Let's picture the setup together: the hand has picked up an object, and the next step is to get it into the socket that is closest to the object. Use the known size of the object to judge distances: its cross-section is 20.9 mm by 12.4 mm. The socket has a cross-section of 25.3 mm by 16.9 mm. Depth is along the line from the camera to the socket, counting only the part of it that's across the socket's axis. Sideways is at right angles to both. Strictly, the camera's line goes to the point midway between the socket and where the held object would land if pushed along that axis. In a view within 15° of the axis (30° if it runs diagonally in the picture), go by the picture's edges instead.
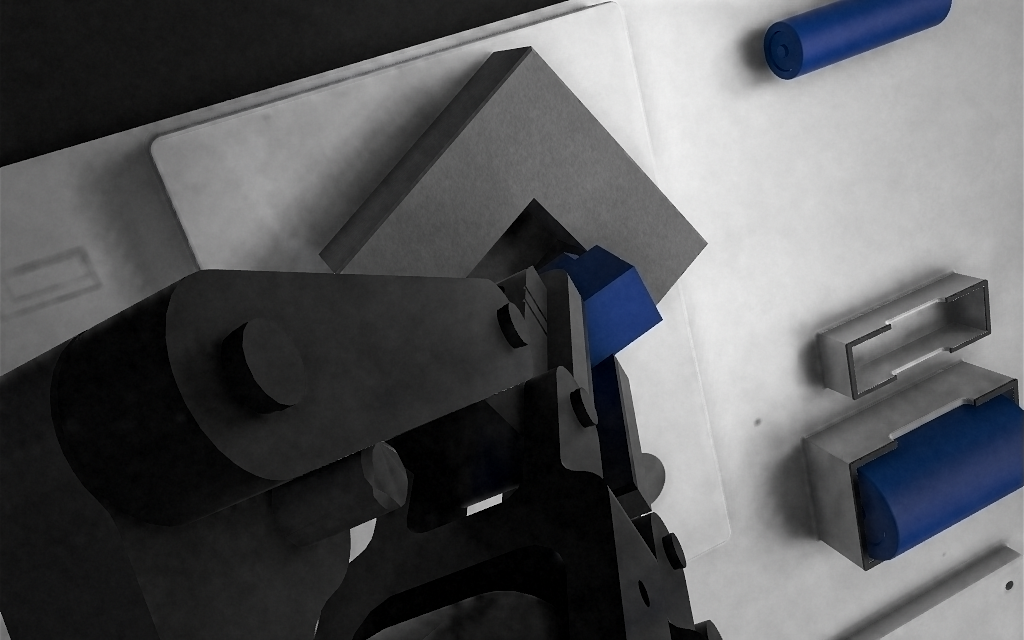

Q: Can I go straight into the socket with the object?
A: Not yet. Tilt the object's rear end 5.1° toward the top of the picture, pivoting on its leading end. Twist it 13.9° counterclockwise, as seen from its rear end. Shift the object 5.4 mm to the near side. Then guide it straight in.
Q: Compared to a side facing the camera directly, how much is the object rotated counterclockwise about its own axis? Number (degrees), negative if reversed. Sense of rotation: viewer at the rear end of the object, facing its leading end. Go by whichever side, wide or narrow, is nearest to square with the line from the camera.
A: -18.4
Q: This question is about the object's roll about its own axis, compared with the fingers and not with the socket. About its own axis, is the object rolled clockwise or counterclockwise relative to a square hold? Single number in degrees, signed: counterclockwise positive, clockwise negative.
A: 0.2
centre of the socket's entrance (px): (521, 271)
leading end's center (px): (548, 285)
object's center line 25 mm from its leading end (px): (599, 325)
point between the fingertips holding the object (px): (543, 363)
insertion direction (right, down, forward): [-0.36, -0.24, 0.90]
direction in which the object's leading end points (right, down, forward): [-0.32, -0.32, 0.89]
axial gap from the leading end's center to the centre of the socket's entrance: 3.0 mm
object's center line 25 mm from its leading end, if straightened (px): (604, 314)
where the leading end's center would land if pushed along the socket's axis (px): (542, 282)
